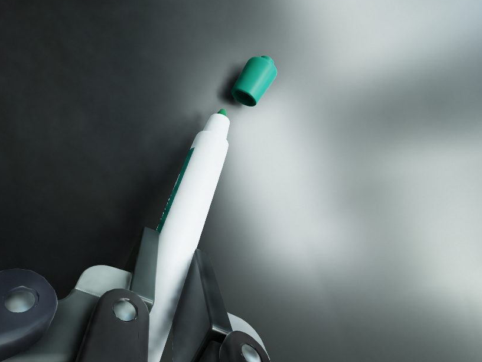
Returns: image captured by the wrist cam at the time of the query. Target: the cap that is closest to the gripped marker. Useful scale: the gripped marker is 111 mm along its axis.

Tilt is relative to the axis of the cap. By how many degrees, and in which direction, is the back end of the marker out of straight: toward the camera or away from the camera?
19°, toward the camera
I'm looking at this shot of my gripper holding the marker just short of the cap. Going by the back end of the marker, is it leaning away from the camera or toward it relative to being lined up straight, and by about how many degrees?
Toward the camera, 19°
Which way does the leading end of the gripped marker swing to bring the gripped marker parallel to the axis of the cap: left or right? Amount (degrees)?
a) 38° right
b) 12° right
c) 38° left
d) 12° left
b
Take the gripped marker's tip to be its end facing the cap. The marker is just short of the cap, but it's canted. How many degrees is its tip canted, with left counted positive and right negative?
+12°
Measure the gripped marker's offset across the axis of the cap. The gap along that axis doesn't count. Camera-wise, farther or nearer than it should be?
Nearer
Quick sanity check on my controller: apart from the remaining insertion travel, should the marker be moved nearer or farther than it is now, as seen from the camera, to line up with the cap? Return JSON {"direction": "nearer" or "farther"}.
{"direction": "farther"}
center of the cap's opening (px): (243, 98)
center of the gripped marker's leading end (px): (223, 110)
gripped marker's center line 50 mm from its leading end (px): (193, 191)
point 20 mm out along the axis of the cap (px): (224, 125)
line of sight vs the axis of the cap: 64°
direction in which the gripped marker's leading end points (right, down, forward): [0.34, -0.82, 0.46]
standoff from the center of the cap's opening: 15.5 mm
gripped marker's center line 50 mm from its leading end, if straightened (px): (171, 186)
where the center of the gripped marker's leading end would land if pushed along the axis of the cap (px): (238, 88)
